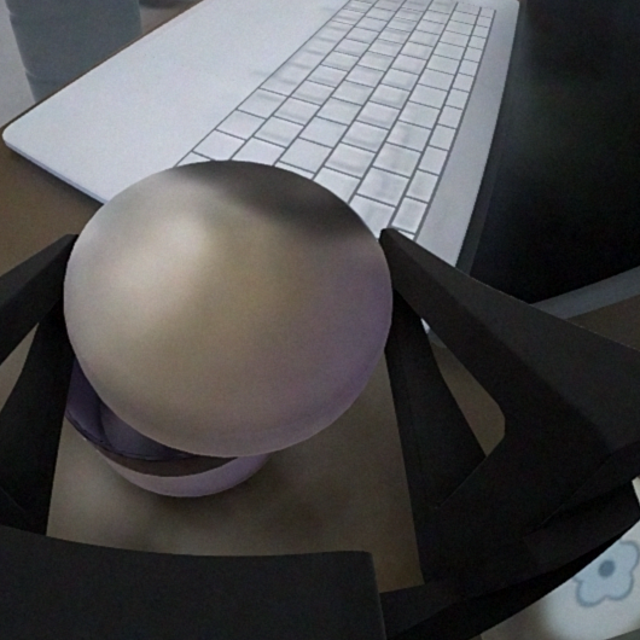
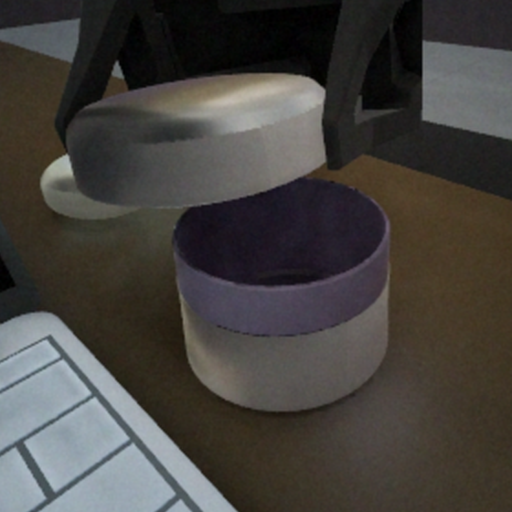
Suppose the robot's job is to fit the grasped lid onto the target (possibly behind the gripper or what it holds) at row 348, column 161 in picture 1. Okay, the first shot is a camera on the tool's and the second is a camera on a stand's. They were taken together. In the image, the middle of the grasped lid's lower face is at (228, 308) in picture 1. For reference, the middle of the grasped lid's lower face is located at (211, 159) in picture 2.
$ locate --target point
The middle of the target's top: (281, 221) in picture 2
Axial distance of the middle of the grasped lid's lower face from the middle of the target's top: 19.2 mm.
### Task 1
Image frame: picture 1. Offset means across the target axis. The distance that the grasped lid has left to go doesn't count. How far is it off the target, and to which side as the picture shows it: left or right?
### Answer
18.5 mm to the right
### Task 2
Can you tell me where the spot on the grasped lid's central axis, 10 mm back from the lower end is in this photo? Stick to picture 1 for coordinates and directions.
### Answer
(227, 287)
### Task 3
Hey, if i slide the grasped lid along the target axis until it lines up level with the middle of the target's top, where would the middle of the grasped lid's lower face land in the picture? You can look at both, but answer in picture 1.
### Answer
(234, 346)
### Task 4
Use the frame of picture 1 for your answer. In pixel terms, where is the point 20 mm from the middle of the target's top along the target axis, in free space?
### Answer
(144, 309)
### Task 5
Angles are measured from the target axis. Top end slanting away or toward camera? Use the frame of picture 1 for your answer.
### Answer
toward
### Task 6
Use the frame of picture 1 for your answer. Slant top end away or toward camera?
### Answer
away
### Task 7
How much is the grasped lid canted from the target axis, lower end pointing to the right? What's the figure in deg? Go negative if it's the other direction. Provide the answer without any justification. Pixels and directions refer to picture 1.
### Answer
-4
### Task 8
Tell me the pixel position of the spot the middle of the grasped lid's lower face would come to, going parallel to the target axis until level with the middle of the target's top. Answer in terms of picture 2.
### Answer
(219, 218)
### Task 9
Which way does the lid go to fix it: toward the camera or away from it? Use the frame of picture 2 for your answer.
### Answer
Toward the camera, 5.8 mm.
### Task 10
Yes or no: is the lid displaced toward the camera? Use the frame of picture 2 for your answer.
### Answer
No
